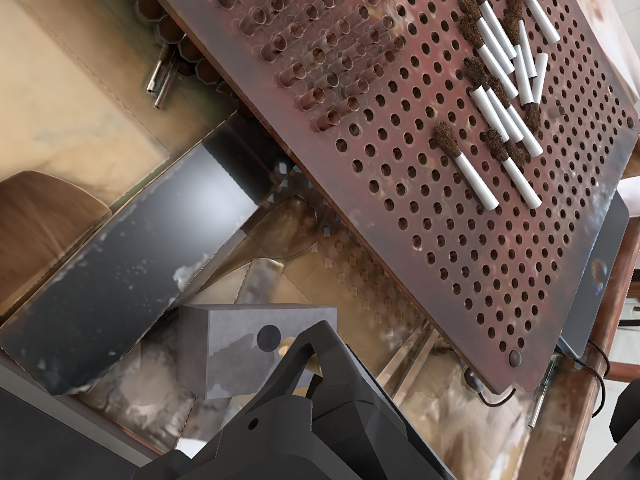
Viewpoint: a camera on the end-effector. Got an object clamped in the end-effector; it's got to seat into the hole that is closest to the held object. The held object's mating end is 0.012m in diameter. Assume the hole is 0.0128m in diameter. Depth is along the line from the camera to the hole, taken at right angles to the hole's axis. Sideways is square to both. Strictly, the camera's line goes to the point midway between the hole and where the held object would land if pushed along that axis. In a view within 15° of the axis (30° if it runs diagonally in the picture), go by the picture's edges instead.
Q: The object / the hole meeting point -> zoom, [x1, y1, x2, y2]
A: [220, 280, 330, 390]
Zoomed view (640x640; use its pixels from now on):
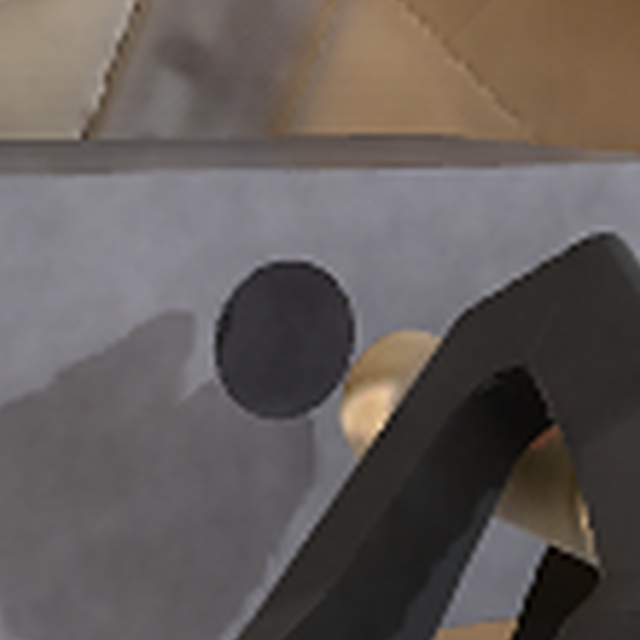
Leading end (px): (399, 402)
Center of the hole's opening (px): (285, 339)
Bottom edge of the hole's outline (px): (263, 418)
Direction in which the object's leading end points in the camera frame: [-0.56, 0.05, 0.83]
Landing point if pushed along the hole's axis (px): (317, 379)
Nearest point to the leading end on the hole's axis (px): (367, 360)
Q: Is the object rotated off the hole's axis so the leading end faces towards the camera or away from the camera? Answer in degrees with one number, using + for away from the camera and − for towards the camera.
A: -0.4
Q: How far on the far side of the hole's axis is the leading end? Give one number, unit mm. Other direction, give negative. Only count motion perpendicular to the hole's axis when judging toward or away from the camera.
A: 3.8
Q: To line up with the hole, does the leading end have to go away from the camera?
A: No
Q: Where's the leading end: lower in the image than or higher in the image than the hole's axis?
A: Lower
